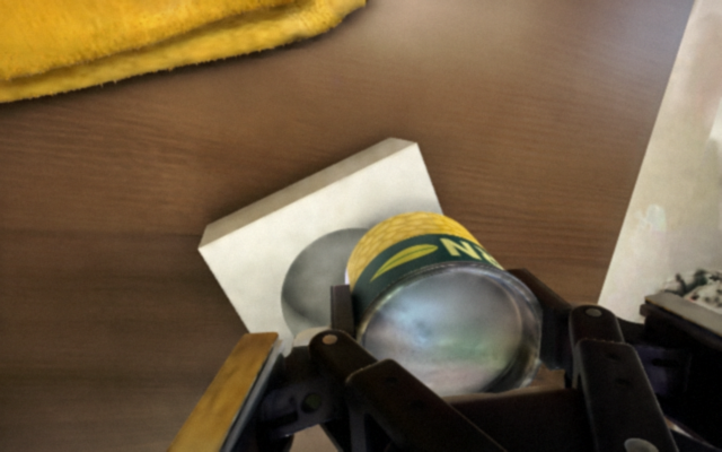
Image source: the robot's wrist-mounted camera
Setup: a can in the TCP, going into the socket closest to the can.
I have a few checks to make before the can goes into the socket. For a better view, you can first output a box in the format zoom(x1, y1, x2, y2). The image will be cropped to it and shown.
zoom(180, 62, 570, 452)
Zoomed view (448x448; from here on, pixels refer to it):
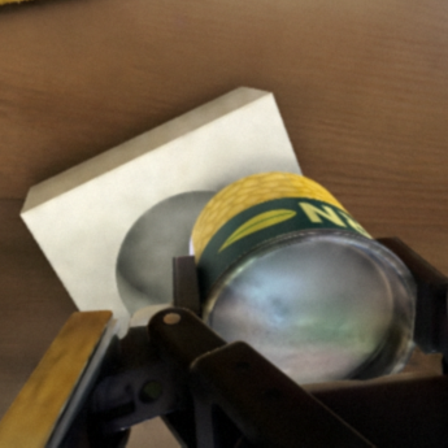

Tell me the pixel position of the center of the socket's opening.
(197, 267)

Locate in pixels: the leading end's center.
(269, 247)

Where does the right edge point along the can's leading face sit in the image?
(346, 245)

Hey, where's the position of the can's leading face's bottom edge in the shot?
(265, 315)

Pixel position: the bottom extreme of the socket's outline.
(197, 338)

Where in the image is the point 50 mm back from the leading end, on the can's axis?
(304, 323)

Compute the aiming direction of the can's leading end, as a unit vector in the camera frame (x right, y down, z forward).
[-0.09, -0.34, 0.94]

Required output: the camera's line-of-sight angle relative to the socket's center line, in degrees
28°

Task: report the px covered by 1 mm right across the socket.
2.5

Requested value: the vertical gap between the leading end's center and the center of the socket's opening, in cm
0.6 cm

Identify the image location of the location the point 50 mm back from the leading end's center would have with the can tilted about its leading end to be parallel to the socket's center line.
(330, 310)

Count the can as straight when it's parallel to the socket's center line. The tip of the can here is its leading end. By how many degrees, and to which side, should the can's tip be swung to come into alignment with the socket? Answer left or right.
9 degrees, left

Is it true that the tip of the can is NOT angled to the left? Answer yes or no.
yes

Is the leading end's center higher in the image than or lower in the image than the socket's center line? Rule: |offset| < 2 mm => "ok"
higher

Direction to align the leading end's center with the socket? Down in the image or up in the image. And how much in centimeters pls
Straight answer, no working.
down, 0.8 cm

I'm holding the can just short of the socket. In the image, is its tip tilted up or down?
Up

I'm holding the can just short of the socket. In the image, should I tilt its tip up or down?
Down

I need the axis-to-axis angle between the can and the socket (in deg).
10°
